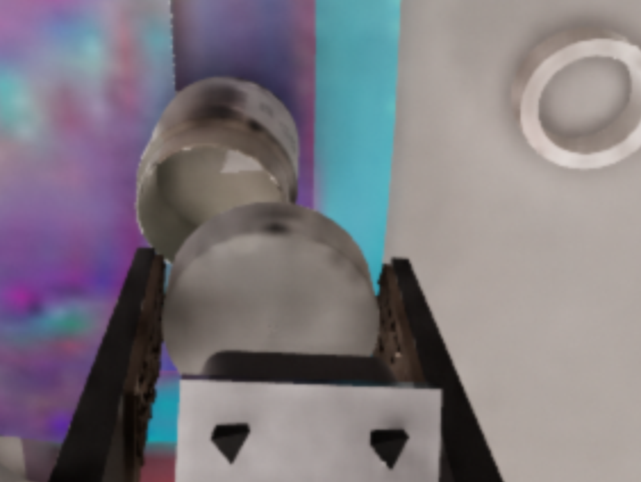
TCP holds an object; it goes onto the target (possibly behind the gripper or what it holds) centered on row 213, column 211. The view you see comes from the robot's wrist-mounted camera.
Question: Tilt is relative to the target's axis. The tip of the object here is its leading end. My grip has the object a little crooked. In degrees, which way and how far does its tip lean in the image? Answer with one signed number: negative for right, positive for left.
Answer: 3.3°
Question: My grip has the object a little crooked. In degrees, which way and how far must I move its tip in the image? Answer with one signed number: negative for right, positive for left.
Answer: -3.3°
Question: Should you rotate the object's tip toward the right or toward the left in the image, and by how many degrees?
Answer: Toward the right, 3.3°
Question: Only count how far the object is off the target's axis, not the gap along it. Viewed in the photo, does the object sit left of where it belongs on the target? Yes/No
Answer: No
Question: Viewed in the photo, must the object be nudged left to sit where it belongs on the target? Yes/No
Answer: Yes
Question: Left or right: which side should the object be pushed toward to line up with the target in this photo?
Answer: left
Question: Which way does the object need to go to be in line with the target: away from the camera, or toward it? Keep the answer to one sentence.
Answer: It needs to go away from the camera.
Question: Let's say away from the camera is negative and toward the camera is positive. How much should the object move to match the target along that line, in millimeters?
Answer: -5.1 mm
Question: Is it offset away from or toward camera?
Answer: Toward
